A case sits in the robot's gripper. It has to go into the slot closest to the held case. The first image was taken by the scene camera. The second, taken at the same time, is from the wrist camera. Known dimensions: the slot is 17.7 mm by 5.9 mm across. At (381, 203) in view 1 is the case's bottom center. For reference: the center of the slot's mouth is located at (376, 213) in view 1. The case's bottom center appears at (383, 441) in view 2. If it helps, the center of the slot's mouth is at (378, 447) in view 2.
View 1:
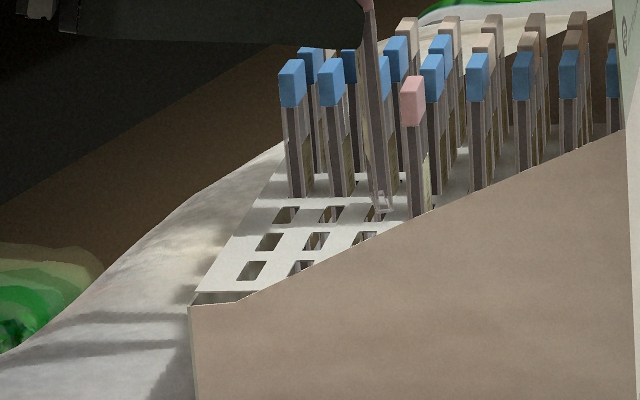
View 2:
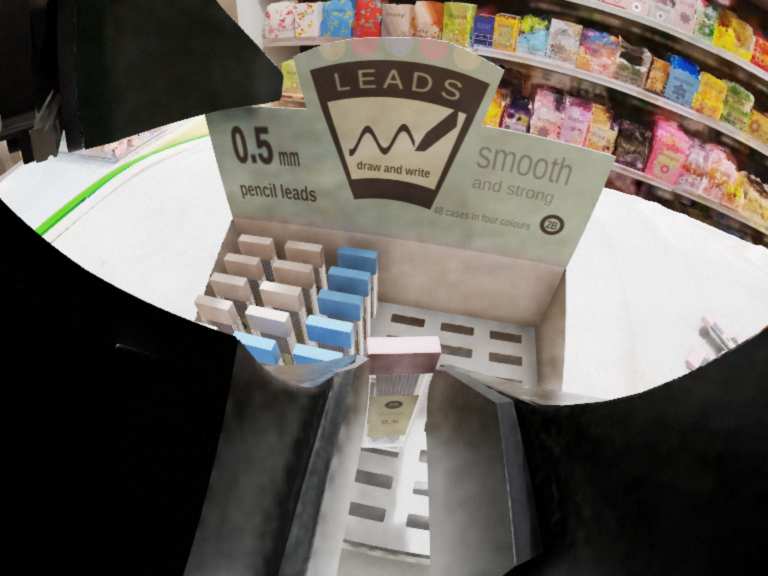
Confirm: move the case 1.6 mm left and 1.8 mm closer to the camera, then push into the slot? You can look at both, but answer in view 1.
No. That move goes the wrong way. Tilt the case's top 3.0 deg farther from the camera, pivoting on its bottom. Twist it 16.1 deg clockwise, as seen from its top. Move the case 1.6 mm left and 1.8 mm farther from the camera. Then guide it straight in.

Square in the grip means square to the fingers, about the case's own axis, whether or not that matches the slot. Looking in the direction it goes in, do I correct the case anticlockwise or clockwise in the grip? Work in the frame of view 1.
clockwise

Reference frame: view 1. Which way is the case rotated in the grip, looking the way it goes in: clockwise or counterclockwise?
counterclockwise
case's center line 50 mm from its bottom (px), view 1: (366, 44)
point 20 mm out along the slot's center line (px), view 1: (372, 149)
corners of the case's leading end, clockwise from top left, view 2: (360, 436), (404, 434), (405, 446), (361, 448)
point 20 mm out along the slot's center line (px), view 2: (378, 430)
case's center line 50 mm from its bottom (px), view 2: (394, 387)
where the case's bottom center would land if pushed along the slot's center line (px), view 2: (382, 444)
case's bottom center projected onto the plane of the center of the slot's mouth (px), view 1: (382, 214)

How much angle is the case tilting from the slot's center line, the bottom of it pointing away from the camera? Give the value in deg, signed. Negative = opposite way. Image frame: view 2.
1.3
